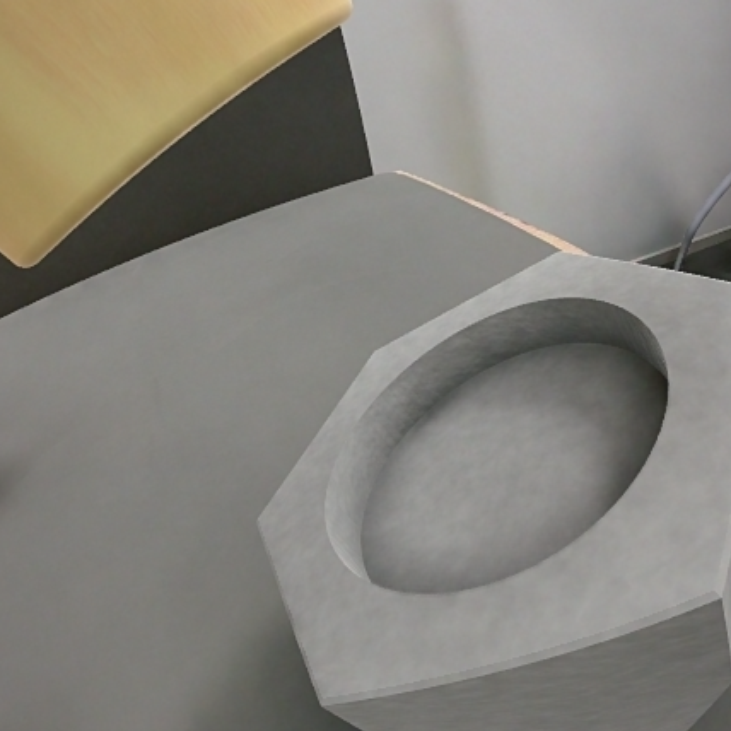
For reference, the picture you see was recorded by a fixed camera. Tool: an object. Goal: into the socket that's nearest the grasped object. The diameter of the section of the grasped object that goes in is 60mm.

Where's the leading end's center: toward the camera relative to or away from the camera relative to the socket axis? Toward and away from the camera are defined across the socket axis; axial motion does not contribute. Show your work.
Leading end at (184, 133), socket at (480, 421)
Gap along the axis ≈ 63.7 mm
Pushed straight in, it lands at (435, 440)
Its miss has a component of 10.9 px away from the camera
Scale that way ≈ 3.37 px/mm
Offset = 10.9 / 3.37 = 3.2 mm
=> Away
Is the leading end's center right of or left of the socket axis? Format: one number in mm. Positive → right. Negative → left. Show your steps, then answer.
Leading end at (184, 133), socket at (480, 421)
Gap along the axis ≈ 63.7 mm
Pushed straight in, it lands at (435, 440)
Its miss has a component of 47.9 px left
Scale that way ≈ 5.85 px/mm
Offset = 47.9 / 5.85 = 8.2 mm
=> -8.2
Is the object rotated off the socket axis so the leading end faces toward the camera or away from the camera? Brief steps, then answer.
If it were straight, the object would be seen about 96° from end-on
It's seen about 90° from end-on
Its rear end leans 96 - 90 = 6° toward the camera, so its leading end points away from the camera
=> Away
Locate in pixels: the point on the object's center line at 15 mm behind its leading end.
(118, 55)
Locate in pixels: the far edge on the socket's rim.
(423, 354)
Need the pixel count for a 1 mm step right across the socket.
5.9
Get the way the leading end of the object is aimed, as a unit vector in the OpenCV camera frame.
[0.57, 0.66, 0.49]
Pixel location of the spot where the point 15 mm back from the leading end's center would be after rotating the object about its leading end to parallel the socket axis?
(117, 58)
